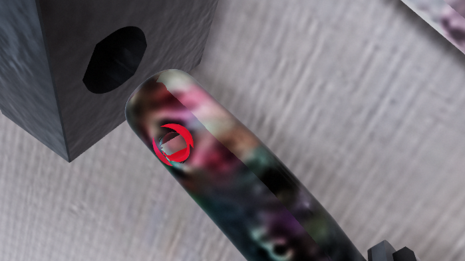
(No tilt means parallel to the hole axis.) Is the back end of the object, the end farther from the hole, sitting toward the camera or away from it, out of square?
Away from it

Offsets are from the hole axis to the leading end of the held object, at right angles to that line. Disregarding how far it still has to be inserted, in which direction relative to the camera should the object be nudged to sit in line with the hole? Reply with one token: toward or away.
away

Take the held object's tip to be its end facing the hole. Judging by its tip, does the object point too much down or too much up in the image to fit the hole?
up
